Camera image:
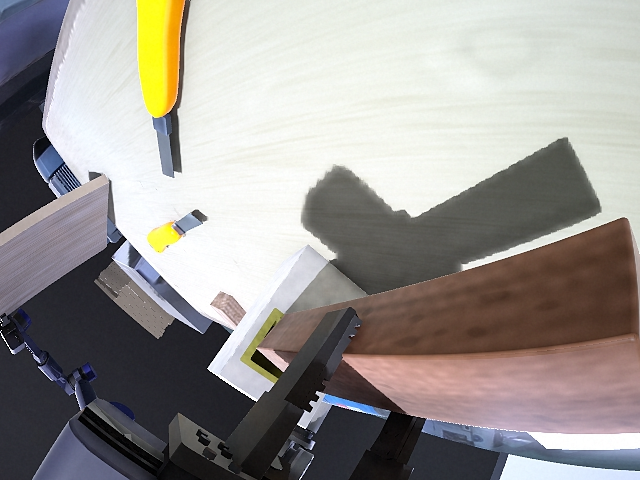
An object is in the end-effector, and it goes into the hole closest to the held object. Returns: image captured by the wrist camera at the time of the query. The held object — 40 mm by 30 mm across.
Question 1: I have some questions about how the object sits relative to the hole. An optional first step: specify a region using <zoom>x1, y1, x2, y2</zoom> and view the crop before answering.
<zoom>160, 160, 480, 480</zoom>
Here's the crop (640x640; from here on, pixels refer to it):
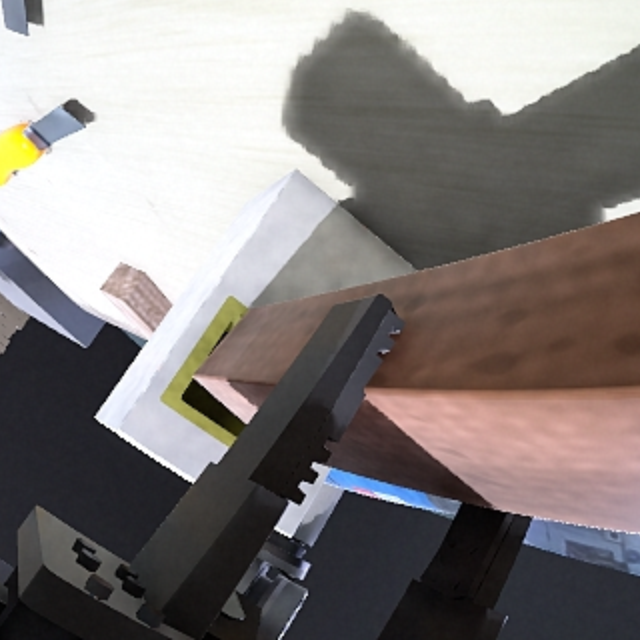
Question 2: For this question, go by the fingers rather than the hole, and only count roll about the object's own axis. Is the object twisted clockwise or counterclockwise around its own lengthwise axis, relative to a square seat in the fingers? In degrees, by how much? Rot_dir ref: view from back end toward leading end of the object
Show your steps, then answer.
Across its leading end, its midline runs from [236, 415] to [291, 347]
Square in the fingers, that would run from [239, 418] to [287, 344]
So it's rolled about 6° clockwise
So: 6° clockwise
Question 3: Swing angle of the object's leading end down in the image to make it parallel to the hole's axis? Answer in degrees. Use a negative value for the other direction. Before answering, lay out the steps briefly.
Leading end at [264, 381]
50 mm back along its center line: [336, 386]
If it were straight, that would be at [338, 381]
The difference has a component of 4.8 px down in the image
At about 3.8 px/mm, that's 4.8 / 3.8 = 1.3 mm
Its back end leans asin(1.3 / 50) = 1° that way, so its leading end points up in the image
So: +1
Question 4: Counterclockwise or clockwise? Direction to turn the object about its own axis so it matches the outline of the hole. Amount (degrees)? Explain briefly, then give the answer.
Across its leading end, its midline runs from [236, 415] to [291, 347]
Matched to the hole, that would run from [240, 418] to [287, 344]
So it's rolled about 7° clockwise
So: 7° counterclockwise
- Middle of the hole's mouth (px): [261, 393]
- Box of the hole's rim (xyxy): [179, 313, 335, 469]
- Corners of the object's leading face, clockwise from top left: [249, 307], [331, 384], [279, 452], [190, 375]
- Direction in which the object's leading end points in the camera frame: [-0.45, 0.28, 0.85]
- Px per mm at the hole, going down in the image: 2.9
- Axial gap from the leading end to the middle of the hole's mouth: 3.3 mm
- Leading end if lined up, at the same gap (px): [265, 393]
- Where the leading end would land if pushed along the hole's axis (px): [260, 381]
